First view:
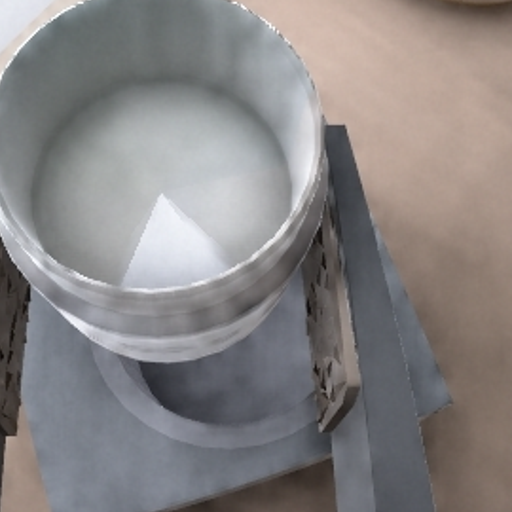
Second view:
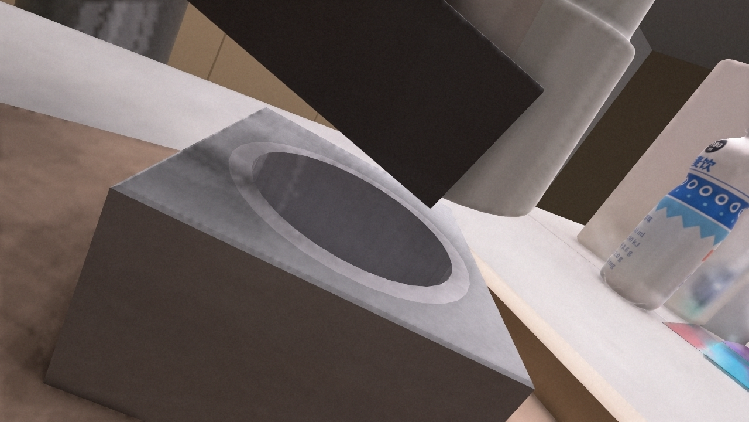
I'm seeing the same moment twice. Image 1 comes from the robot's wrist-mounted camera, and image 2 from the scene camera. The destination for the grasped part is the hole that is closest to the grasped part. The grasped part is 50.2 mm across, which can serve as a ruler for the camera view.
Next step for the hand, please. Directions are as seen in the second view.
Swing the grasped part's rear end 5° right and 6° away from the camera, pivoting on its lower end. Shift the grasped part 10 mm left and 9 mm toward the camera. Then slide it straight in.
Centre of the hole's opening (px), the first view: [228, 302]
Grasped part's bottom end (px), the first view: [167, 235]
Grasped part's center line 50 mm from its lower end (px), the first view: [151, 125]
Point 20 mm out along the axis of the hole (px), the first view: [220, 274]
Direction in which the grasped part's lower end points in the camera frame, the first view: [0.05, 0.40, 0.92]
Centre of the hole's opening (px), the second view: [357, 211]
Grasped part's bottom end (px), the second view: [436, 160]
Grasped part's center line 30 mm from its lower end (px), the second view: [499, 39]
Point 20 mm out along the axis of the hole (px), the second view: [400, 138]
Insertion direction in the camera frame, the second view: [-0.49, 0.81, 0.32]
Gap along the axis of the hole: 19 mm
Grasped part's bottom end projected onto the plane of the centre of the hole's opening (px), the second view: [398, 221]
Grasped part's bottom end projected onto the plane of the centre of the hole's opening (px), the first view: [180, 265]
